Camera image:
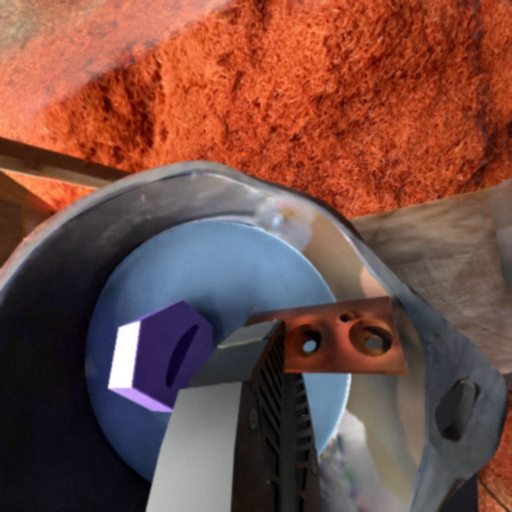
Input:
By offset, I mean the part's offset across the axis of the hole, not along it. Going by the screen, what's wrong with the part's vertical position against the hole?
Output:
It's high
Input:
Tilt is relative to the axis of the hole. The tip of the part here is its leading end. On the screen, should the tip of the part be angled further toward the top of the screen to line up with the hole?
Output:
No
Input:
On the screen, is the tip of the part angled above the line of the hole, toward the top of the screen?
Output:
Yes
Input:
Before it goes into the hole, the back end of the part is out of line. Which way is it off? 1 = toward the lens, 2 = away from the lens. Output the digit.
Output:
2
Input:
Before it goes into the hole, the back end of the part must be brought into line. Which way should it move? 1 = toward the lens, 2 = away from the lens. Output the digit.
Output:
1
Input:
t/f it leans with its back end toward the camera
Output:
false
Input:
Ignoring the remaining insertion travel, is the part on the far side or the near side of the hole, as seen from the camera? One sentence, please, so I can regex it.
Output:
It is on the far side.
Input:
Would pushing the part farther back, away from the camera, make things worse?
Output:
Yes
